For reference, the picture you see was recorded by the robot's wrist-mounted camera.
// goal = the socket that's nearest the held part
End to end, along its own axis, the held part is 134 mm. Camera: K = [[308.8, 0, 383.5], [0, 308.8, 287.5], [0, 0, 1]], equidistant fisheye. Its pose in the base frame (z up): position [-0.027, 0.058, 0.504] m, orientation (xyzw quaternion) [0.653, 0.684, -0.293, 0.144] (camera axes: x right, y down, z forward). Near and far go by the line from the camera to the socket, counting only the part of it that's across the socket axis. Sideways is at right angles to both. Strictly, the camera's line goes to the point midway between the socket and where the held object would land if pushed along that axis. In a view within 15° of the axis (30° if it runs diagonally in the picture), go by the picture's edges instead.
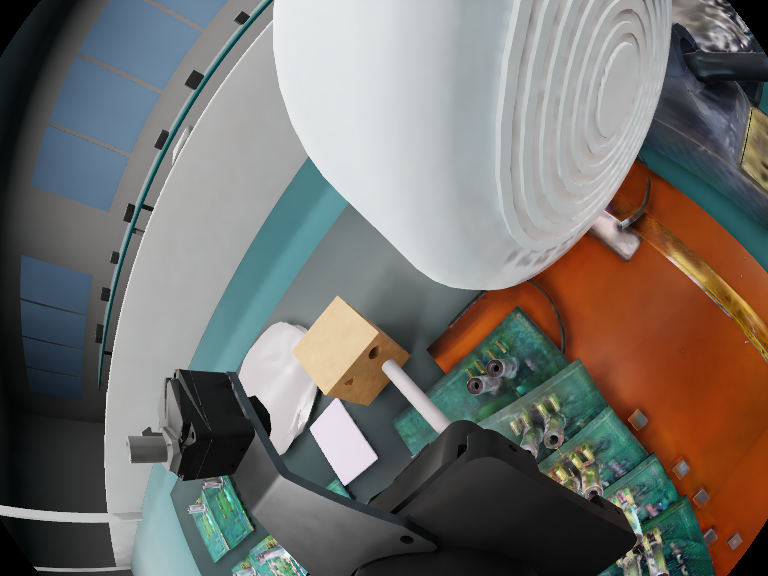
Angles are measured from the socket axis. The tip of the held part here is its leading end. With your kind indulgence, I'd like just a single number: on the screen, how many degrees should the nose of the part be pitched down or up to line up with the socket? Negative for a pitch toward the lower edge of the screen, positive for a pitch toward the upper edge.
-5°
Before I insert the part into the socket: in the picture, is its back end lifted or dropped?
Dropped
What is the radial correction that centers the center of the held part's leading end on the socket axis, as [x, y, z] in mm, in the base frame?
[-3.0, 1.8, 7.6]
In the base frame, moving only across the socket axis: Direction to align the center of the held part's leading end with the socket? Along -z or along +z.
+z
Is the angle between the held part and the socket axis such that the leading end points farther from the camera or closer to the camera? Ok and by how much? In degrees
Farther, 2°
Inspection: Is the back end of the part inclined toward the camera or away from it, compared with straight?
The back end is inclined 2° toward the camera.
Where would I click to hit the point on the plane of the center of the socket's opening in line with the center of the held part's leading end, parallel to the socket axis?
[379, 357]
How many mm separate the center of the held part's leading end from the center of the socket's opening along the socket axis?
8.3 mm
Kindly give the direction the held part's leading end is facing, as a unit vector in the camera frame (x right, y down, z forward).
[-0.56, -0.51, 0.64]
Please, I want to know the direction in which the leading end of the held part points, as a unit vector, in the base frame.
[-0.56, -0.82, -0.07]
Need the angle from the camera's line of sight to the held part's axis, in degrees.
60°
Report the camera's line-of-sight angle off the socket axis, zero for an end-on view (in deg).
59°
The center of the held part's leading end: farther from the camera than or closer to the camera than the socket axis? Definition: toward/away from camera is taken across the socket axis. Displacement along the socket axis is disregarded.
Farther
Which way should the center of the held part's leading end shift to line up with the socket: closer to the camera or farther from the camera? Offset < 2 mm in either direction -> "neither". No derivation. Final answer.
Closer
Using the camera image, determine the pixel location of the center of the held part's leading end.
[387, 364]
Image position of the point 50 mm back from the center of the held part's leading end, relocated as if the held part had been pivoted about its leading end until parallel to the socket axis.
[442, 413]
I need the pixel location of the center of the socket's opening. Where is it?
[375, 352]
